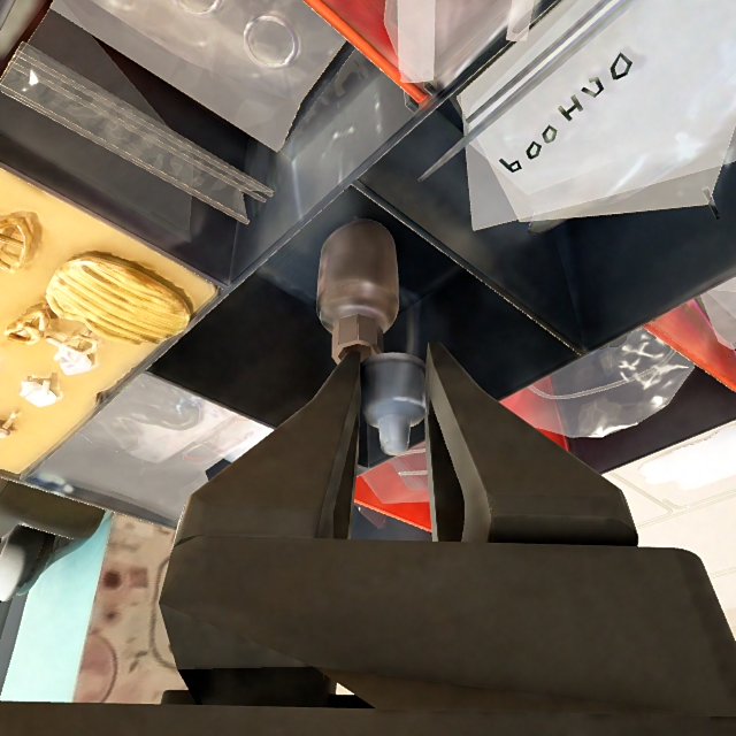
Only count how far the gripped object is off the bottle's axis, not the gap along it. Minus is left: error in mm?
8.2 mm

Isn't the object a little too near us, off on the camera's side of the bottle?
No

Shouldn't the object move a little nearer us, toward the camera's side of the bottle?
Yes

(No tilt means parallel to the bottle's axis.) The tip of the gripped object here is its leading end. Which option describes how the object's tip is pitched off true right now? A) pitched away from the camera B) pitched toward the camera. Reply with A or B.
B
